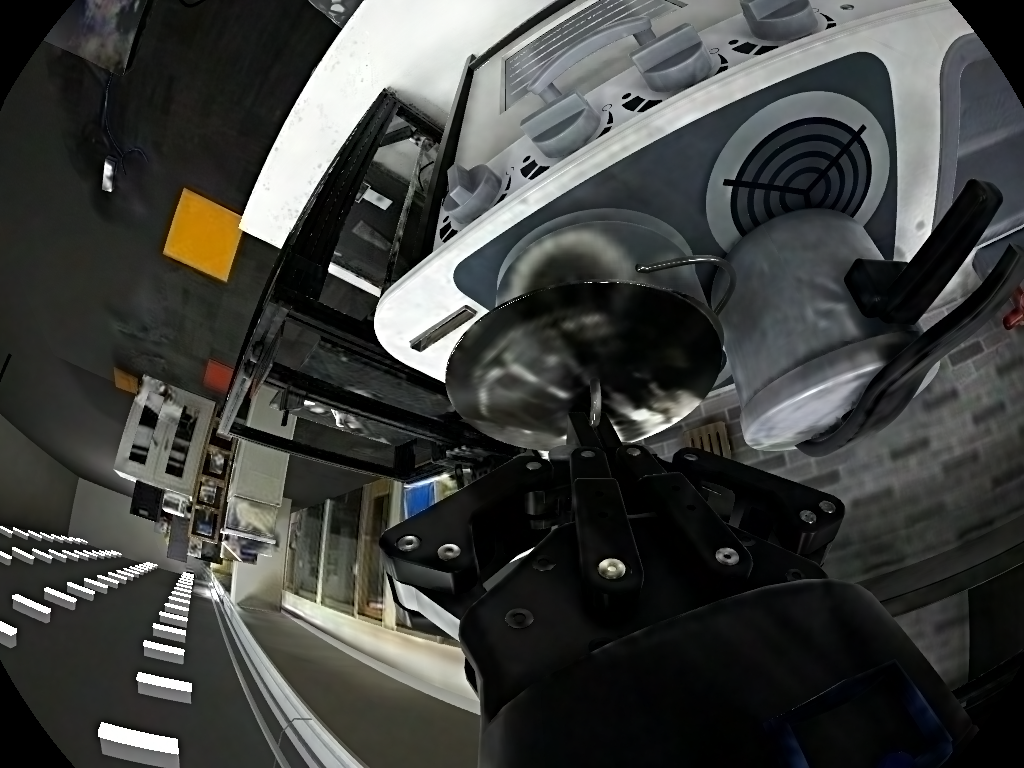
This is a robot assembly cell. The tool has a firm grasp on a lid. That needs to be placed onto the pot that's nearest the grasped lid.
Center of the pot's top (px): [608, 367]
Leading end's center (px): [586, 387]
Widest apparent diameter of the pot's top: 237 px
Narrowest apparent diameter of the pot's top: 127 px
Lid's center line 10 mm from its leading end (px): [588, 407]
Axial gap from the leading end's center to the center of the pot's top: 2.2 cm
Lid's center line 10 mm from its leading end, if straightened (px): [588, 408]
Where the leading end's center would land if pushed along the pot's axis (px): [581, 344]
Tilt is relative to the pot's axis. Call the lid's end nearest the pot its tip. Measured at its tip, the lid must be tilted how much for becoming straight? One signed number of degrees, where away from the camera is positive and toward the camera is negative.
-6.9°
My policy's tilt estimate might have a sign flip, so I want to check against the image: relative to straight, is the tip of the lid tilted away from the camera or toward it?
The tip is tilted away from the camera.
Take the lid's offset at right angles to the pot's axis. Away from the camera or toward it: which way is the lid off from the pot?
toward
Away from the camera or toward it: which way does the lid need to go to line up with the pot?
away
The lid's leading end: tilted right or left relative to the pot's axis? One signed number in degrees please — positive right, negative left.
-1.2
